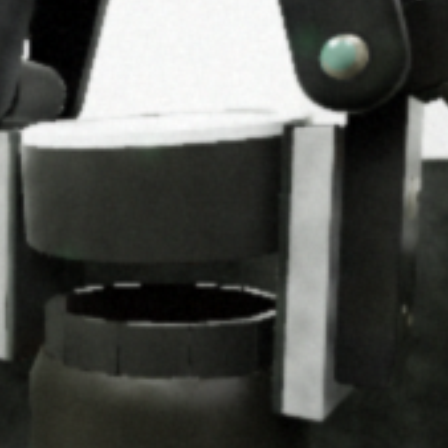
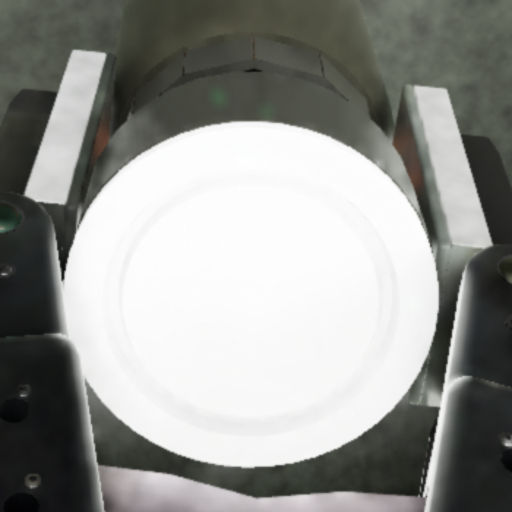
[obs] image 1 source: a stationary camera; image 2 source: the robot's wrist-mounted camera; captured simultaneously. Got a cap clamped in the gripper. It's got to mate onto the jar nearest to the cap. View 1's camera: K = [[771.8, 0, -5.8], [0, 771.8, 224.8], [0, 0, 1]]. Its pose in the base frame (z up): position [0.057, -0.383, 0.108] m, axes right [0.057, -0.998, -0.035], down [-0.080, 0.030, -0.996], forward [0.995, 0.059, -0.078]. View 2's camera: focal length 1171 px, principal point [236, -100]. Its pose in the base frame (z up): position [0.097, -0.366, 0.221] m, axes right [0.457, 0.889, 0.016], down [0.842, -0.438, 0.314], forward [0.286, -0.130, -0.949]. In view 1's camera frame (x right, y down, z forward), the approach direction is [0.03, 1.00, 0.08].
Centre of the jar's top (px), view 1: [164, 301]
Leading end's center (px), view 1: [165, 232]
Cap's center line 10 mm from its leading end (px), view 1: [163, 166]
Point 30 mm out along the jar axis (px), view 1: [160, 99]
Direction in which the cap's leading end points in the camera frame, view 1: [0.07, 0.98, 0.18]
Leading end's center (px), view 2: [249, 229]
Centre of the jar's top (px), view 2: [249, 182]
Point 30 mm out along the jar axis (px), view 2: [257, 334]
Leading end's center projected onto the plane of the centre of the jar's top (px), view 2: [247, 183]
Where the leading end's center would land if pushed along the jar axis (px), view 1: [166, 301]

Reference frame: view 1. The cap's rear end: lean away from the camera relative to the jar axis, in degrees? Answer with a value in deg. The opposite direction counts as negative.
-6

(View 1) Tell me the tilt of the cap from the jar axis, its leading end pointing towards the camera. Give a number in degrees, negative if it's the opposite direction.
-6

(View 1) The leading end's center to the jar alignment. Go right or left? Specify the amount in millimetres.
0 mm
